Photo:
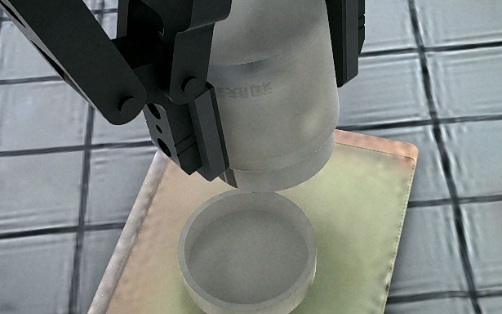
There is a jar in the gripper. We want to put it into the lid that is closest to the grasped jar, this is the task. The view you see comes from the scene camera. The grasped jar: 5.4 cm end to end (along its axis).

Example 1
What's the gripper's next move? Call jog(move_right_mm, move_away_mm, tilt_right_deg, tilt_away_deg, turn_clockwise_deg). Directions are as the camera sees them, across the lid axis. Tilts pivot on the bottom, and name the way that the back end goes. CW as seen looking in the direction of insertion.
jog(-11.6, -22.6, 5, -10, 0)
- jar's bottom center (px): x=271, y=144
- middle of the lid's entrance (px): x=246, y=246
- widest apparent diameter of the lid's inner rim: 126 px
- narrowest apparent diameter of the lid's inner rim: 110 px
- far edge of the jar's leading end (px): x=266, y=102
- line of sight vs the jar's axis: 46°
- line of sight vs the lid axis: 29°
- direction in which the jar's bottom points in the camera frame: [0.17, 0.70, 0.70]
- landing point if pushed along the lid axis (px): x=274, y=186
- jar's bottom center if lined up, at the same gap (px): x=241, y=207
